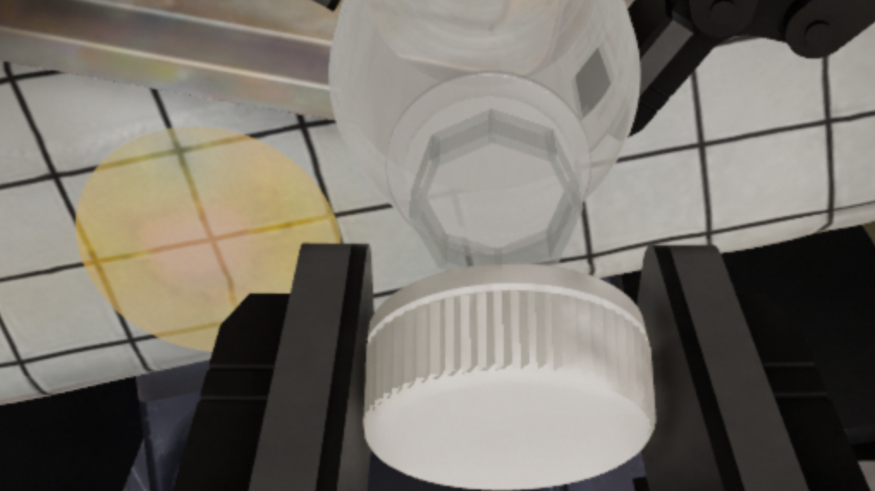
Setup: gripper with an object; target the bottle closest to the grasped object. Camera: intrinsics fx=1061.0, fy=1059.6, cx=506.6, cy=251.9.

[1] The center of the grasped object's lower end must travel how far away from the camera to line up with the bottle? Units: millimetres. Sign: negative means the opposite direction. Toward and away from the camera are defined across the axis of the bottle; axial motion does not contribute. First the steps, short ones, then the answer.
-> Leading end at [506, 335], bottle at [496, 211]
Gap along the axis ≈ 39.1 mm
Pushed straight on, it lands at [497, 170]
Its miss has a component of 41.5 px towards the camera
Scale that way ≈ 6.38 px/mm
Offset = 41.5 / 6.38 = 6.5 mm
Answer: 6.5
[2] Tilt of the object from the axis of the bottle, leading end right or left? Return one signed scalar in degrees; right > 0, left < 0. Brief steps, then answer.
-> Leading end at [506, 335]
10 mm back along its center line: [508, 422]
If it were straight, that would be at [509, 394]
The difference has a component of 2.6 px left
At about 10.08 px/mm, that's 2.6 / 10.08 = 0.3 mm
Its back end leans asin(0.3 / 10) = 2° that way, so its leading end points right
Answer: 2
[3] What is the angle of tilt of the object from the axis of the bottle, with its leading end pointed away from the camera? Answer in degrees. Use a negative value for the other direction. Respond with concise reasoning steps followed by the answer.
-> Leading end at [506, 335]
10 mm back along its center line: [508, 422]
If it were straight, that would be at [509, 394]
The difference has a component of 34.6 px away from the camera
At about 7.87 px/mm, that's 34.6 / 7.87 = 4.4 mm
Its back end leans asin(4.4 / 10) = 26° that way, so its leading end points towards the camera
Answer: -26
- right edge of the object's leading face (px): [644, 330]
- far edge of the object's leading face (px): [511, 394]
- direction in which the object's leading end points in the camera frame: [-0.02, -0.84, 0.54]
